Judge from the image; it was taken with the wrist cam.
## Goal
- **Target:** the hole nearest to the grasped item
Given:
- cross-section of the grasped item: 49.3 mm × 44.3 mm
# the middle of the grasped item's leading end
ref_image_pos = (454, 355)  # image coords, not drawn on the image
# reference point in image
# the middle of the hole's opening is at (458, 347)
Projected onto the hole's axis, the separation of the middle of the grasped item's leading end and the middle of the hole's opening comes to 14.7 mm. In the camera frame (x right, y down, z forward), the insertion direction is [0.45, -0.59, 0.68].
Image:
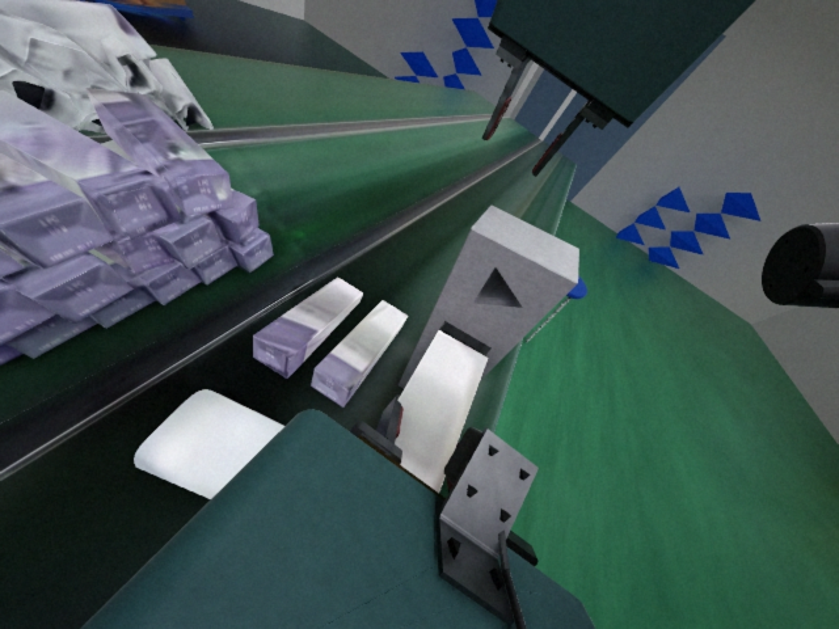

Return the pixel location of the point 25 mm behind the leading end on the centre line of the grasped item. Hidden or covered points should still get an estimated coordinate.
(444, 376)
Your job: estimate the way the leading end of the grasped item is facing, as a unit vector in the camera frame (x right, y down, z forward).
[0.45, -0.63, 0.63]
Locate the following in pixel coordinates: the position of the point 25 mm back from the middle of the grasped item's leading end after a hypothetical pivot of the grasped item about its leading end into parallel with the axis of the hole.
(444, 375)
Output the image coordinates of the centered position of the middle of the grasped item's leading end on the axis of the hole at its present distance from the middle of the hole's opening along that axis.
(453, 357)
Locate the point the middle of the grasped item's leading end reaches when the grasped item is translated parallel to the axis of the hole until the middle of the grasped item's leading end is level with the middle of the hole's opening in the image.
(460, 345)
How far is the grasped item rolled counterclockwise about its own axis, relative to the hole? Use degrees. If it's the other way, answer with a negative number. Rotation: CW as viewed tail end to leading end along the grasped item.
0
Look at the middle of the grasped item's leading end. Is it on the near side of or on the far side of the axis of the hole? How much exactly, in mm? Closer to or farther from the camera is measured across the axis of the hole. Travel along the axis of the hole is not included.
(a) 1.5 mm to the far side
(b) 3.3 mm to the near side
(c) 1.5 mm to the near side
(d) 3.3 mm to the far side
b
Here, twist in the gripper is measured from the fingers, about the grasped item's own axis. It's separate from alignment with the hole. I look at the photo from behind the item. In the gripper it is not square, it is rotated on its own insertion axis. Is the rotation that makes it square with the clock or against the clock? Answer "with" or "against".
with
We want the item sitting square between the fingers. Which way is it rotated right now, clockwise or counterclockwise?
Right now it's rotated counterclockwise, by 14°.
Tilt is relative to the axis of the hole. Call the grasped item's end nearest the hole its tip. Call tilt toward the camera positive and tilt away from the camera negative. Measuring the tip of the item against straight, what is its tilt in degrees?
+4°
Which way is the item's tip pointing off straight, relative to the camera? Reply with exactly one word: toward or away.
toward
